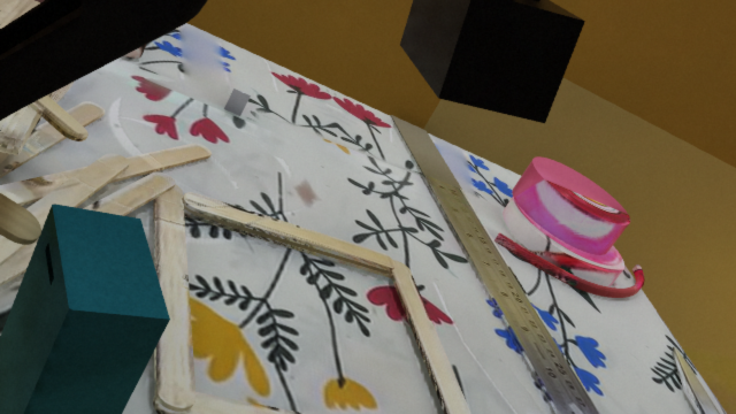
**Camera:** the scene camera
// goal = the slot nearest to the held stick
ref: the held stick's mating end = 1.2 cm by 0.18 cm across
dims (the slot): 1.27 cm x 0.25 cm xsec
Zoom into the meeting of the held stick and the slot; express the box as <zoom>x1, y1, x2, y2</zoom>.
<zoom>0, 170, 140, 310</zoom>
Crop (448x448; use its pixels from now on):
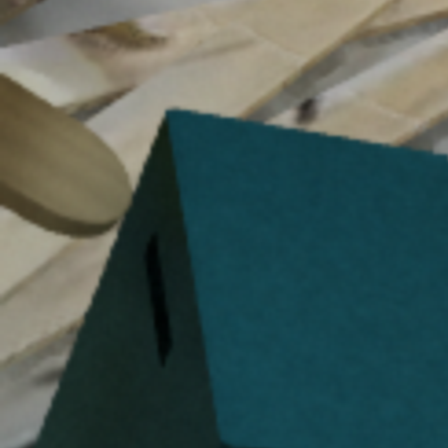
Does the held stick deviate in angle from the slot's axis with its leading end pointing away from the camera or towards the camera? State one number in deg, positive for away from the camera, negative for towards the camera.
-5
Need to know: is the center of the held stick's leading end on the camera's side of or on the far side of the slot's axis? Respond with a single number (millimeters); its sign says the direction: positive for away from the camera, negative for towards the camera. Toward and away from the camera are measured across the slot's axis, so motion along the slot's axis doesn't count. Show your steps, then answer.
Leading end at (124, 213), slot at (157, 297)
Gap along the axis ≈ 2.0 mm
Pushed straight in, it lands at (152, 217)
Its miss has a component of 20.3 px away from the camera
Scale that way ≈ 3.67 px/mm
Offset = 20.3 / 3.67 = 5.5 mm
Final answer: 5.5
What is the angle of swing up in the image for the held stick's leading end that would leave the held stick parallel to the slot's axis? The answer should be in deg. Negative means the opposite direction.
24
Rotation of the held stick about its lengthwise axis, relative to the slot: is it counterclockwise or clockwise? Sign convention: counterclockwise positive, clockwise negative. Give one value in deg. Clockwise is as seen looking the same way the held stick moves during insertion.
0
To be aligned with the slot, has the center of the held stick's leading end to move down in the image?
yes
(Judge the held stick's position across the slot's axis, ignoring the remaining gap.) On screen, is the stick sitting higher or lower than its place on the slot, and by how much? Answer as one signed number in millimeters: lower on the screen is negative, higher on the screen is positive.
+5.6 mm
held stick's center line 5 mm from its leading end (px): (62, 175)
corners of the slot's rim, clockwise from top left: (154, 227), (172, 343), (161, 370), (144, 254)
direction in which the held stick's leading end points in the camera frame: [0.71, 0.56, 0.42]
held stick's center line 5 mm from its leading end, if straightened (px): (51, 202)
